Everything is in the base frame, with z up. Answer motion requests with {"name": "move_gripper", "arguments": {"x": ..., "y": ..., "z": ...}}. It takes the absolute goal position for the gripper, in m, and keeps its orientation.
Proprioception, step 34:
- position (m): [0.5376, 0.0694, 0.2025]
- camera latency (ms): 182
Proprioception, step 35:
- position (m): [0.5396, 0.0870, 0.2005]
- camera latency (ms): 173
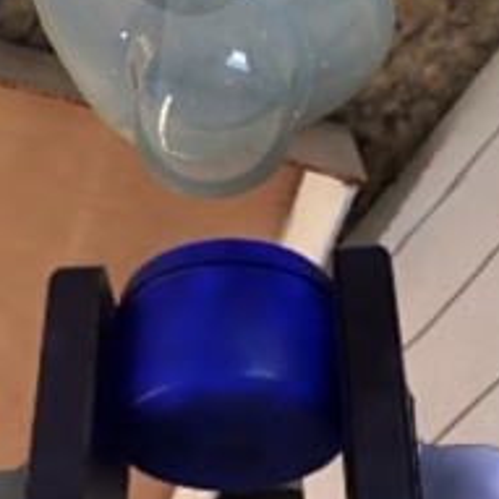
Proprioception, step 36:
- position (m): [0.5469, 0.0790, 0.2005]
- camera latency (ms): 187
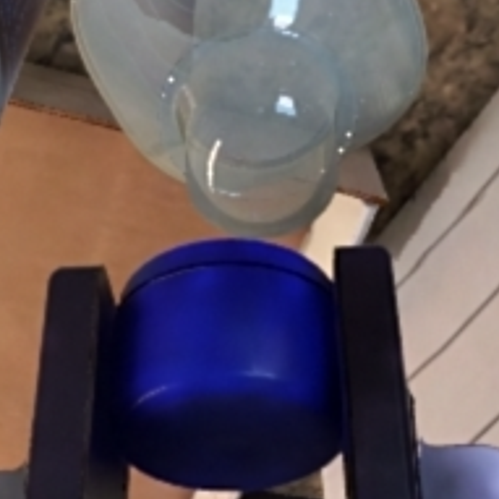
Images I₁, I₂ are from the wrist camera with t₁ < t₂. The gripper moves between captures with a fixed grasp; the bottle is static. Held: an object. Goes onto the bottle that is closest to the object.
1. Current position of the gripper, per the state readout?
[0.5469, 0.0790, 0.2005]
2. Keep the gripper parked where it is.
{"name": "move_gripper", "arguments": {"x": 0.5469, "y": 0.0790, "z": 0.2005}}
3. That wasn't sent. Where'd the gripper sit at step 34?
[0.5376, 0.0694, 0.2025]
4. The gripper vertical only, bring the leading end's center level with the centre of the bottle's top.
{"name": "move_gripper", "arguments": {"x": 0.5469, "y": 0.0790, "z": 0.1770}}
